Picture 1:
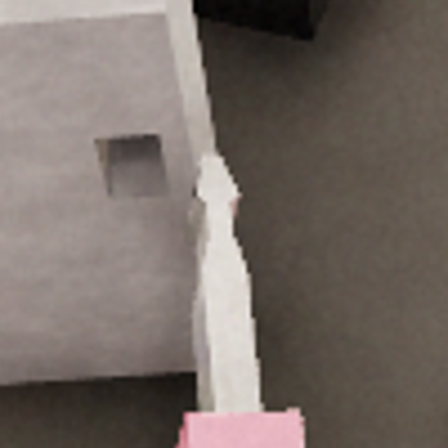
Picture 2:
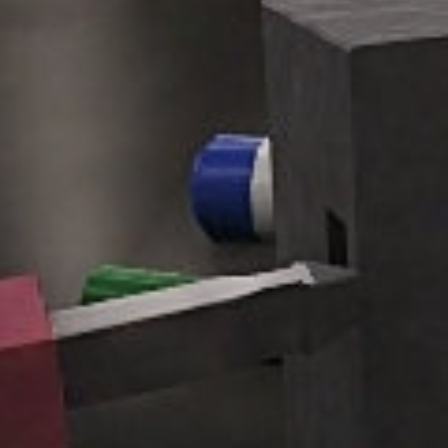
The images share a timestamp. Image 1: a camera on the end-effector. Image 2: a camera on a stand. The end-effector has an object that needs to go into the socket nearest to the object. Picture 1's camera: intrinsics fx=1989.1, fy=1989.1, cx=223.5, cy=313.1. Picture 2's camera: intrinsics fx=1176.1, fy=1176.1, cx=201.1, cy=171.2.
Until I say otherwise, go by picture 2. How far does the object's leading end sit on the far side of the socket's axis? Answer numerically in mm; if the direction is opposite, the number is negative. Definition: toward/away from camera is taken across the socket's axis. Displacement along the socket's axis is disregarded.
-7

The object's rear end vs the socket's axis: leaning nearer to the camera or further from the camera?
nearer

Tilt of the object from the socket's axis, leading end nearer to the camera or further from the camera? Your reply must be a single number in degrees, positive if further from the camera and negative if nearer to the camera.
2

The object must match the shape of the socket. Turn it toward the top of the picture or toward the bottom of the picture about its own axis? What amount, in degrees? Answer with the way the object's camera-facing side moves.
13° up

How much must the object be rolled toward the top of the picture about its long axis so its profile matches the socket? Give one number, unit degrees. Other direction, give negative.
13

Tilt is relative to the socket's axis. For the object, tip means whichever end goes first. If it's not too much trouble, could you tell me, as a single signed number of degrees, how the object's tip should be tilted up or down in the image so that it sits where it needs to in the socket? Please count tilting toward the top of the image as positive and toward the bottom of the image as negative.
-3°

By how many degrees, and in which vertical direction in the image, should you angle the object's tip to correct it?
3° down

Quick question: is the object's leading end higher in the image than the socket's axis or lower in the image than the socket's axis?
lower

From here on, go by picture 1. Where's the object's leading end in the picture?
[207, 170]

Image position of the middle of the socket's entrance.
[133, 167]

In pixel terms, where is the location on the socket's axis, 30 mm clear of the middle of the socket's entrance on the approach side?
[133, 396]

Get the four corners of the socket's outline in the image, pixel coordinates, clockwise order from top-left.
[93, 138], [158, 133], [171, 195], [109, 199]

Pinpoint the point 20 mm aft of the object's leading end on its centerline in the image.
[221, 320]

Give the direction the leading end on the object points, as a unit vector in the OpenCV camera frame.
[-0.08, -0.86, 0.50]

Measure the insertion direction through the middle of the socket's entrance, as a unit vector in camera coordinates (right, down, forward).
[-0.02, -0.86, 0.51]

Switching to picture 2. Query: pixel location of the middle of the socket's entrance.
[337, 262]

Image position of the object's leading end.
[358, 296]

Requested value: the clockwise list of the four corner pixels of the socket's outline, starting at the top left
[326, 205], [346, 224], [350, 321], [330, 297]

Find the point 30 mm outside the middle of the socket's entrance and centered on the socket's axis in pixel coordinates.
[91, 302]

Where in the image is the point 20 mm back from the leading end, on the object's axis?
[190, 333]

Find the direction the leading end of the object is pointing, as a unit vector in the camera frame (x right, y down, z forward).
[0.96, -0.18, 0.23]

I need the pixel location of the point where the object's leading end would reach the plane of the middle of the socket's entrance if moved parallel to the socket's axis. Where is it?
[362, 295]

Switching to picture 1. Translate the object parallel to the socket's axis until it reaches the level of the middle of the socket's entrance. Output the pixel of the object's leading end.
[207, 166]
